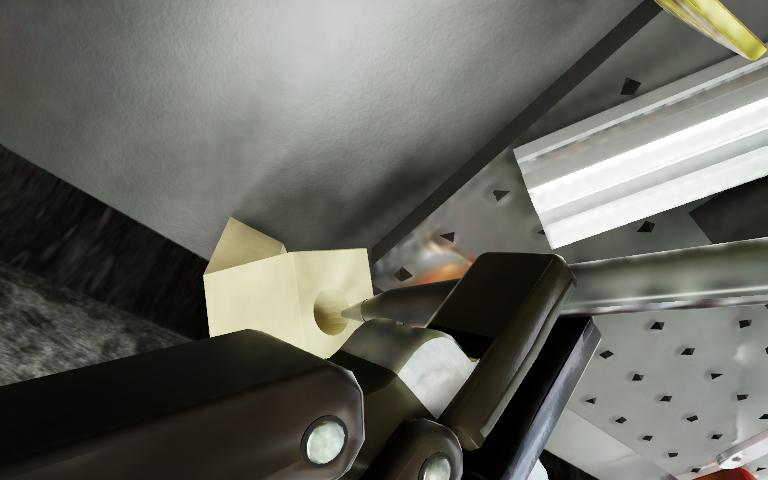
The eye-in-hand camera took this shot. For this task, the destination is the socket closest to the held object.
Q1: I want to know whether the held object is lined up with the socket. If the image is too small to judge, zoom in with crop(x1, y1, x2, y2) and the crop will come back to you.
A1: crop(270, 240, 470, 440)
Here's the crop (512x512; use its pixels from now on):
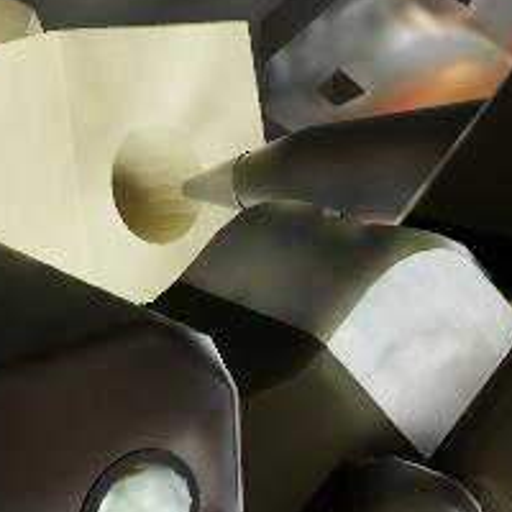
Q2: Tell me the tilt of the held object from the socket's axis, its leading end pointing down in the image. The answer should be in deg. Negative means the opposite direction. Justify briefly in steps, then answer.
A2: Leading end at (188, 189)
30 mm back along its center line: (408, 166)
If it were straight, that would be at (407, 164)
The difference has a component of 2.9 px down in the image
At about 10.92 px/mm, that's 2.9 / 10.92 = 0.3 mm
Its rear end leans asin(0.3 / 30) = 1° that way, so its leading end points up in the image
Answer: -1
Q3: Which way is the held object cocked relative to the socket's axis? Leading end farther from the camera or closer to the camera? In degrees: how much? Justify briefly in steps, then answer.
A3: If it were straight, the held object would be seen about 43° from end-on
It's seen about 43° from end-on
Its rear end leans 43 - 43 = 0°
Answer: 0°
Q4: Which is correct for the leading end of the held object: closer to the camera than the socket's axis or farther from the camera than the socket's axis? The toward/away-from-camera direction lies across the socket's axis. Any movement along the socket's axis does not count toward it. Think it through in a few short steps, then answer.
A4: Leading end at (188, 189), socket at (159, 182)
Gap along the axis ≈ 7.1 mm
Pushed straight in, it lands at (145, 194)
Its miss has a component of 15.0 px closer to the camera
Scale that way ≈ 6.75 px/mm
Offset = 15.0 / 6.75 = 2.2 mm
Answer: Closer
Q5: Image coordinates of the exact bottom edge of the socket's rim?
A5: (165, 244)
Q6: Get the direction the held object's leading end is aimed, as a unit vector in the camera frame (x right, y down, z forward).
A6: [-0.73, 0.17, 0.66]
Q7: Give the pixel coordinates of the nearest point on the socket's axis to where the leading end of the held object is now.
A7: (202, 177)
